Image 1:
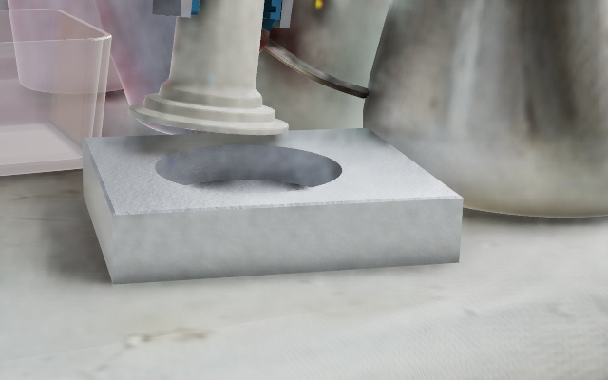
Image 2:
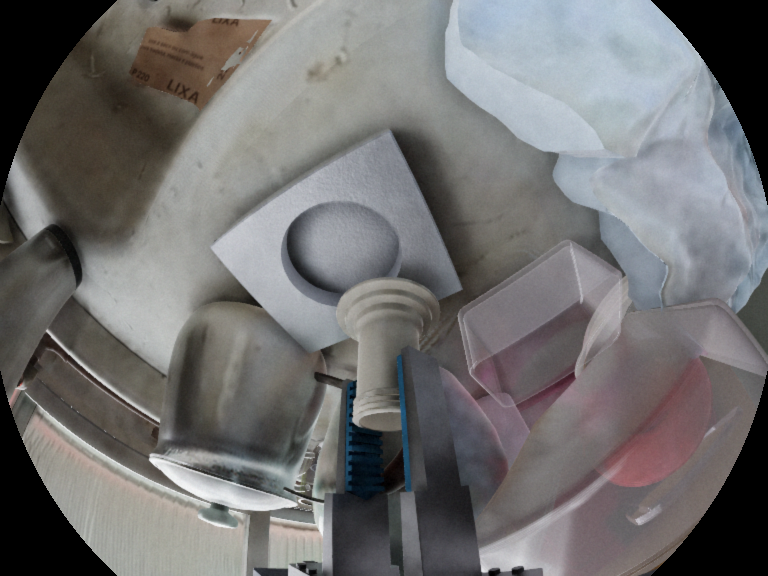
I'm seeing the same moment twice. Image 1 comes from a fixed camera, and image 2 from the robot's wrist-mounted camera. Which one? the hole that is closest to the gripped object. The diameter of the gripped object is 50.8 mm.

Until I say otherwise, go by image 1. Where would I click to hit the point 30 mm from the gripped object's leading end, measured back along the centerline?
[218, 26]

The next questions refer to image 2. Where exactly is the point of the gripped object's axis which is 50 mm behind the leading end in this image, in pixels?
[390, 413]

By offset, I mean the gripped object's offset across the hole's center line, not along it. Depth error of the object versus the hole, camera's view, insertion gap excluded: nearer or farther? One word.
farther

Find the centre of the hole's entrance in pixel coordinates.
[340, 259]

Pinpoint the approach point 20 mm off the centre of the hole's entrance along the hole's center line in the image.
[337, 285]

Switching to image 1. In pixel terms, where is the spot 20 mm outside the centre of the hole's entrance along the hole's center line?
[249, 100]

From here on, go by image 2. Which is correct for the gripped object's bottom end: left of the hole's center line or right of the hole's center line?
Right

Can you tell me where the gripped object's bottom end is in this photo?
[388, 315]

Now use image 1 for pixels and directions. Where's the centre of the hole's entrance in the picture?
[248, 167]

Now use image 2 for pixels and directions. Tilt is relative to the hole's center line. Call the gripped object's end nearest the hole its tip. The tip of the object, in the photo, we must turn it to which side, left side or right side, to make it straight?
left

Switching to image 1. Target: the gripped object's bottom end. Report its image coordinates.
[208, 121]

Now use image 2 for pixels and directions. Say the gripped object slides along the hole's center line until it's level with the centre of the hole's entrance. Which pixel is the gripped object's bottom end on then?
[387, 308]

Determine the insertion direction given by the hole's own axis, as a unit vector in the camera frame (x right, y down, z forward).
[-0.07, -0.59, 0.80]

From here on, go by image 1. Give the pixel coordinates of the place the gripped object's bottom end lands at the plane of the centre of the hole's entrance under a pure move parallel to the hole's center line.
[208, 139]

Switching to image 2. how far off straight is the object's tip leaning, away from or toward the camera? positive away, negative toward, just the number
-7.3°

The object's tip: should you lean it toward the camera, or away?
away

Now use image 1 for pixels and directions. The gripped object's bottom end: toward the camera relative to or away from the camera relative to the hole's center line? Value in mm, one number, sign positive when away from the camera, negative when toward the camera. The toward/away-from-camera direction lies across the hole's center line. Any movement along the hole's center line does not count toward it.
33.8

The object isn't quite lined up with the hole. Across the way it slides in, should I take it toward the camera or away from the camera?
toward

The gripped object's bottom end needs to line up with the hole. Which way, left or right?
Right

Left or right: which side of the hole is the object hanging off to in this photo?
left

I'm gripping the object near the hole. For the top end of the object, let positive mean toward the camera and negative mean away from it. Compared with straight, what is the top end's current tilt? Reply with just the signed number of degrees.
-6.0

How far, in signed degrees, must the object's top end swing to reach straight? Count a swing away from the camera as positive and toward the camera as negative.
-6.0°
